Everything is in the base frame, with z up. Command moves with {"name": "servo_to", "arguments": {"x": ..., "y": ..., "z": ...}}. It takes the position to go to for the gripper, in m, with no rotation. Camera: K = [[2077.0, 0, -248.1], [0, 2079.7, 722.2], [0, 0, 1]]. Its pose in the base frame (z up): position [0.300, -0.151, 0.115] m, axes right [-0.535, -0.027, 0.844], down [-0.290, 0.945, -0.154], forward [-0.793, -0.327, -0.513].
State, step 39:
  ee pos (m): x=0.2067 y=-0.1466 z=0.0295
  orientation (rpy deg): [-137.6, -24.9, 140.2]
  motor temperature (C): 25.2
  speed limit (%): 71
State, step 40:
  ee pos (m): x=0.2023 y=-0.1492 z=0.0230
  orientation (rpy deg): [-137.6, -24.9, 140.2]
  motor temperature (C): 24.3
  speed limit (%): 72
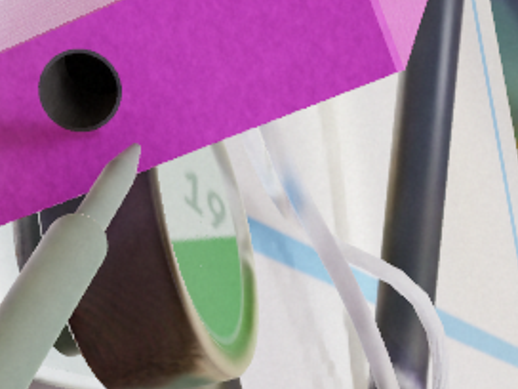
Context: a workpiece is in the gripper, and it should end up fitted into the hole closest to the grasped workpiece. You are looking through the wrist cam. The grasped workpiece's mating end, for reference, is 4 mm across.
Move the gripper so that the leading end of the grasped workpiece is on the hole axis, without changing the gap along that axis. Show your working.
Now at x=0.2023 y=-0.1492 z=0.0230
Move by x=0.0059 y=-0.0045 z=-0.0064
x: 0.2023 + 0.0059 = 0.2082
y: -0.1492 - 0.0045 = -0.1537
z: 0.0230 - 0.0064 = 0.0166
=> {"name": "servo_to", "arguments": {"x": 0.2082, "y": -0.1537, "z": 0.0166}}

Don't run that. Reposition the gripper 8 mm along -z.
{"name": "servo_to", "arguments": {"x": 0.2023, "y": -0.1492, "z": 0.0150}}
